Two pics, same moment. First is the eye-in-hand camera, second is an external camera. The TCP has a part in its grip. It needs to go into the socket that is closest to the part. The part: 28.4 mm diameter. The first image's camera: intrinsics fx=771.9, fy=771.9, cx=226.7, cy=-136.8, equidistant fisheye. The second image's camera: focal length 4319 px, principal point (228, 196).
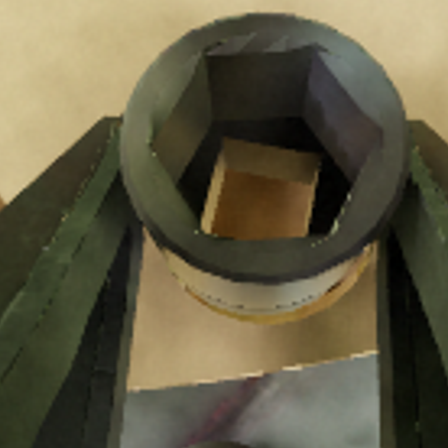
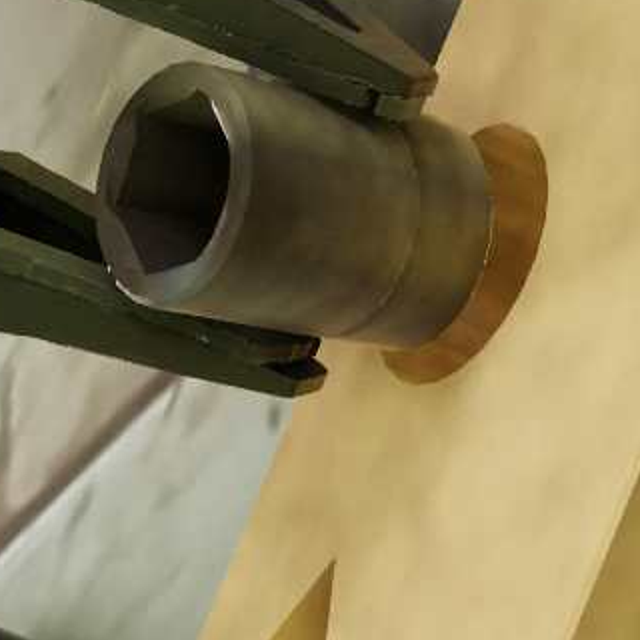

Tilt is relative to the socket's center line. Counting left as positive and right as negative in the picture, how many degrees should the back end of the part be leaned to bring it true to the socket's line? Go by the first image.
9°
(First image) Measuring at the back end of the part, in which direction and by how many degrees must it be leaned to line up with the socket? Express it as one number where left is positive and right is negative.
+9°
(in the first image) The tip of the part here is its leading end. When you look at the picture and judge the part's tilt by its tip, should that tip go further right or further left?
The tip should go further right.
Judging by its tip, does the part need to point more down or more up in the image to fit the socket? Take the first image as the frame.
up
